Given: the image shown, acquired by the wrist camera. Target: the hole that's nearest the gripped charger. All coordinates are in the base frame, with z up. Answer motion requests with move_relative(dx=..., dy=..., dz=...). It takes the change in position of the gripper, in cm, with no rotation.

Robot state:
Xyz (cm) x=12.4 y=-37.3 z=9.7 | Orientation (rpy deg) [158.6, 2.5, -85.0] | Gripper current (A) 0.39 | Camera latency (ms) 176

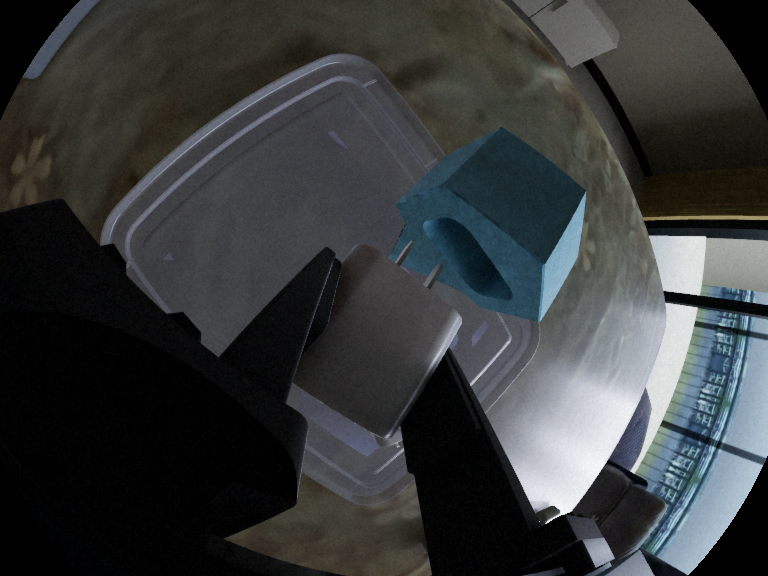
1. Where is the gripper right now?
x=12.4 y=-37.3 z=9.7
